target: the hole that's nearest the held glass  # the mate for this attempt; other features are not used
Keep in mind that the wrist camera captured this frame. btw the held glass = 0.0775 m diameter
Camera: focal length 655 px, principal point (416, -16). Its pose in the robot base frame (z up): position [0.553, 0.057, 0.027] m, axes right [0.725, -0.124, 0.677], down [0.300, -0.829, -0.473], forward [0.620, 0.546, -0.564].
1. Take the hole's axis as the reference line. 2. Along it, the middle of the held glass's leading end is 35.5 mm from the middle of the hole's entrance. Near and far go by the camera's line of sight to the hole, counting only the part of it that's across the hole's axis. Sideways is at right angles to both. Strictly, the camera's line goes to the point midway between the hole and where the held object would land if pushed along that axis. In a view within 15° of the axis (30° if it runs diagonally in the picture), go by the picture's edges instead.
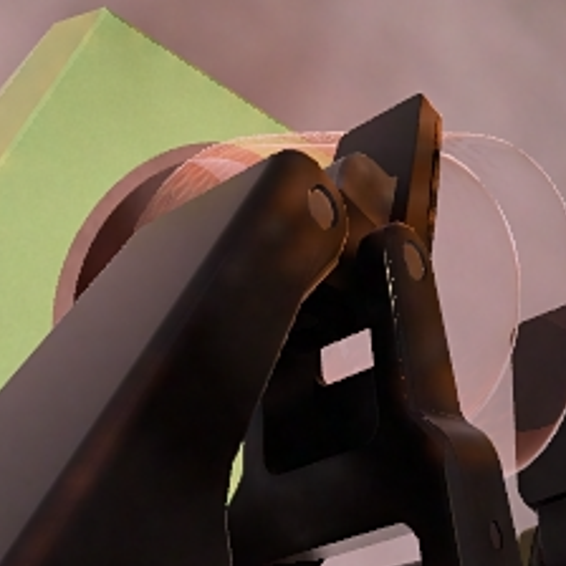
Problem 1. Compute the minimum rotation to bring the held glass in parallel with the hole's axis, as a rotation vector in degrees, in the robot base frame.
[5, 4, 1]
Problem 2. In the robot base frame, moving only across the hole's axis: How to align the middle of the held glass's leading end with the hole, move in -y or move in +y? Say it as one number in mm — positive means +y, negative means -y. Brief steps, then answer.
Move down in the image ≈ 6.5 mm, along [-0.20, -0.93, -0.32]
Move away from the camera ≈ 4.9 mm, along [0.98, -0.18, -0.12]
y: 6.5 × -0.93 + 4.9 × -0.18 = -6.9 mm
So: -6.9
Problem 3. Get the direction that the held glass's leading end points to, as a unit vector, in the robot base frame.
[0.01, 0.25, -0.97]
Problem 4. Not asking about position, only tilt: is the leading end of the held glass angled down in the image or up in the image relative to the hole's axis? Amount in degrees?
down, 4 degrees
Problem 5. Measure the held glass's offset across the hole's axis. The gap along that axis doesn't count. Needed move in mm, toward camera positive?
-4.9 mm
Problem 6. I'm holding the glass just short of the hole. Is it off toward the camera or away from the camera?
It's off toward the camera.
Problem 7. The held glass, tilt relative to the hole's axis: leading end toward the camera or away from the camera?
away
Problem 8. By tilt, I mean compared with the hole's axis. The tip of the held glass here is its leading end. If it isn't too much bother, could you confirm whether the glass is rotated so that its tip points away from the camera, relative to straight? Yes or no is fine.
Yes
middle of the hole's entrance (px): (199, 281)
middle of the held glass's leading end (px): (254, 272)
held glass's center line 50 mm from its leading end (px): (360, 282)
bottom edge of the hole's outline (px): (148, 419)
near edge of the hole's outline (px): (87, 250)
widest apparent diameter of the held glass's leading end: 300 px
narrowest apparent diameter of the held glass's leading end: 235 px
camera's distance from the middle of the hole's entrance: 24.6 cm
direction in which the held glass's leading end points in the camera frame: [-0.68, 0.26, 0.69]
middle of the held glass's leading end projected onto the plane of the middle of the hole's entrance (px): (195, 256)
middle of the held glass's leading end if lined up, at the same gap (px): (260, 300)
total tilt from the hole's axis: 6 degrees
